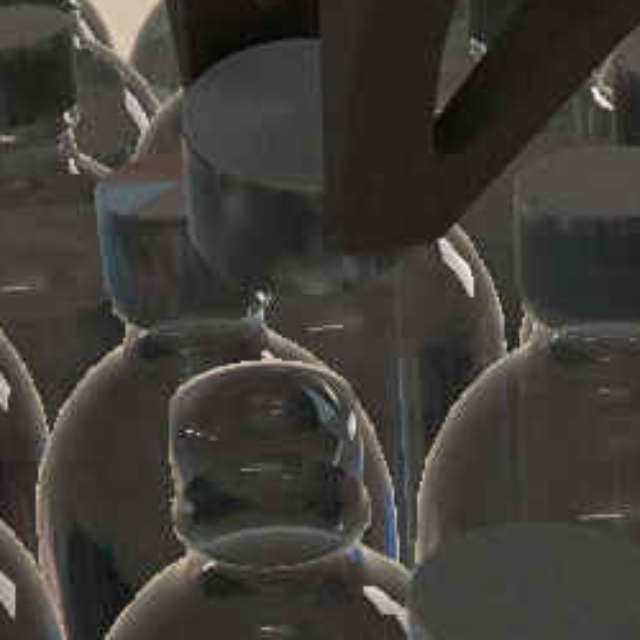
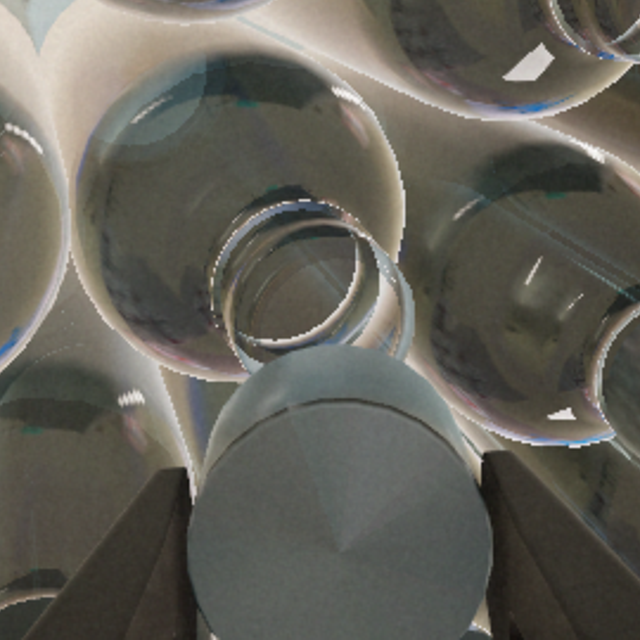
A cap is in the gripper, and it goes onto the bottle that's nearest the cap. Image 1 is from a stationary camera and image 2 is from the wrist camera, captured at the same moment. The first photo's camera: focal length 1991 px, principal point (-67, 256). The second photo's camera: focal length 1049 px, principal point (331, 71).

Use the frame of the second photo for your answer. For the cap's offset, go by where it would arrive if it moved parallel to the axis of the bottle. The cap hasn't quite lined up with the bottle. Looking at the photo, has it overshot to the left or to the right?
It has overshot to the left.
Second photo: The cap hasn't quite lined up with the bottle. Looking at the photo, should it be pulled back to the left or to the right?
It should be pulled back to the right.
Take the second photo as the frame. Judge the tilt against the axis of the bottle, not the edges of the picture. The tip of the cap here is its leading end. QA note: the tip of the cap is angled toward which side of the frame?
Right
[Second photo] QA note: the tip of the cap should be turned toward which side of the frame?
Left
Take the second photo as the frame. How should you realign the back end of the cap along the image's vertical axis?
Tilt it down
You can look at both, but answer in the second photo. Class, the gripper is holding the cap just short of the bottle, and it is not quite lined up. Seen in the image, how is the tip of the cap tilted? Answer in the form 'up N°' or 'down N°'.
down 7°
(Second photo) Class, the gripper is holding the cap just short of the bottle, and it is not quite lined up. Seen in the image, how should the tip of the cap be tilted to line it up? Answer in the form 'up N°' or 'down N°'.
up 7°
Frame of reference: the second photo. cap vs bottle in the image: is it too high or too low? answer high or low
low
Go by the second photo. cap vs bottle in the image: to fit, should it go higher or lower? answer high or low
high
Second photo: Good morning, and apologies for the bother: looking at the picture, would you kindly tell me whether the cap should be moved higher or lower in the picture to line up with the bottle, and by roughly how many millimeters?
Higher, by 3.3 mm
